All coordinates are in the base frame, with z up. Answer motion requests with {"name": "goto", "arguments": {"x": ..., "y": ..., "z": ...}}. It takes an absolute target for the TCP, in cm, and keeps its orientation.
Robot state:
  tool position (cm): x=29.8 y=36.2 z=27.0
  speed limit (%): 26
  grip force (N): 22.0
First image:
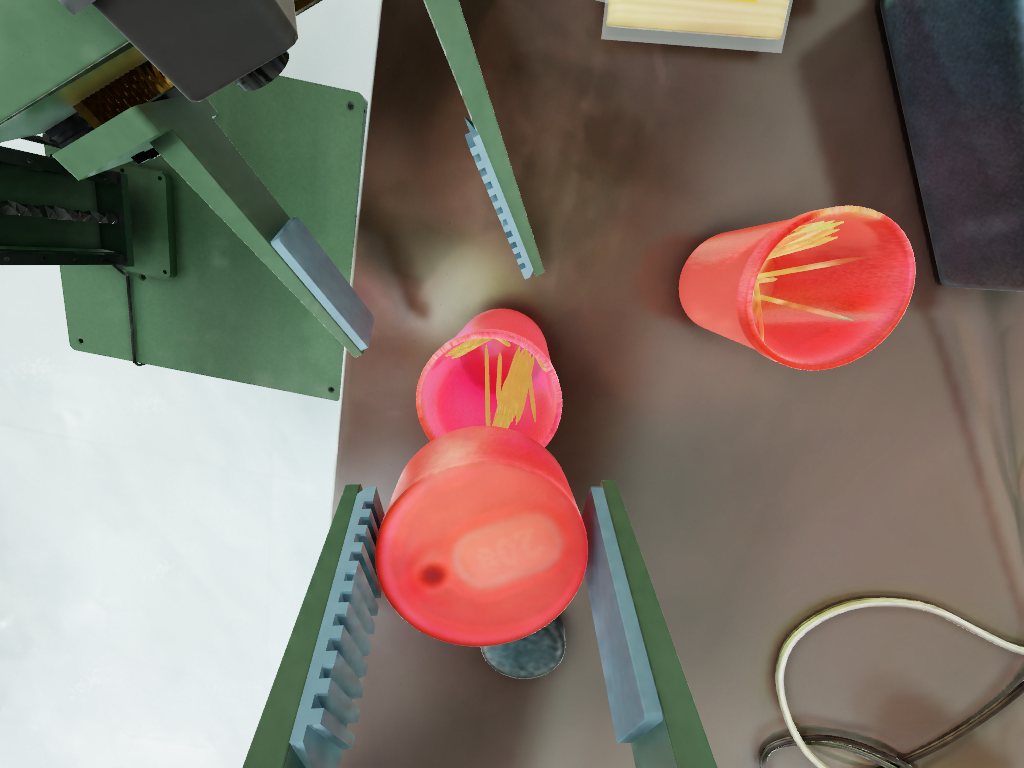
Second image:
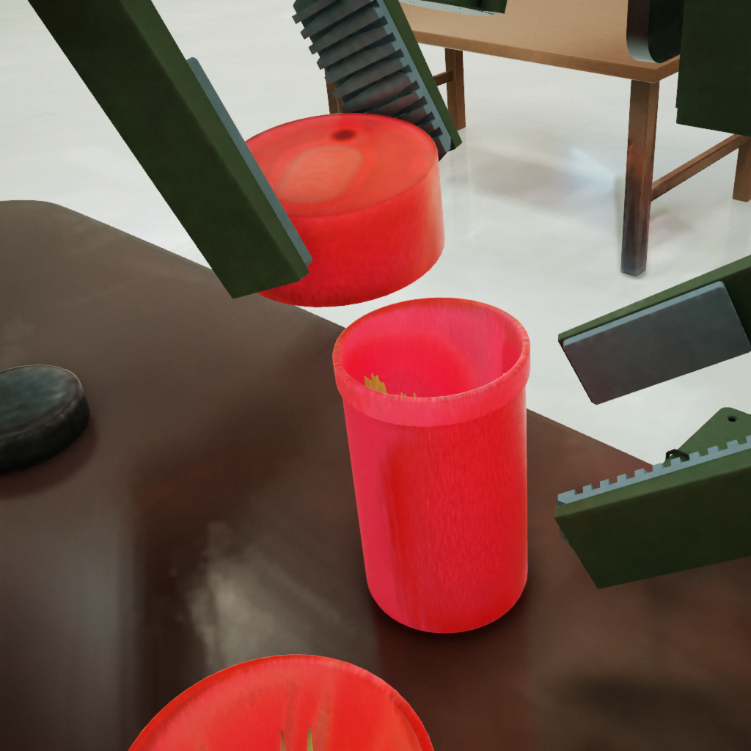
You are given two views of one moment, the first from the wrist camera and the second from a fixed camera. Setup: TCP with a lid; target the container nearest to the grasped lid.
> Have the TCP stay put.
{"name": "goto", "arguments": {"x": 29.8, "y": 36.2, "z": 27.0}}
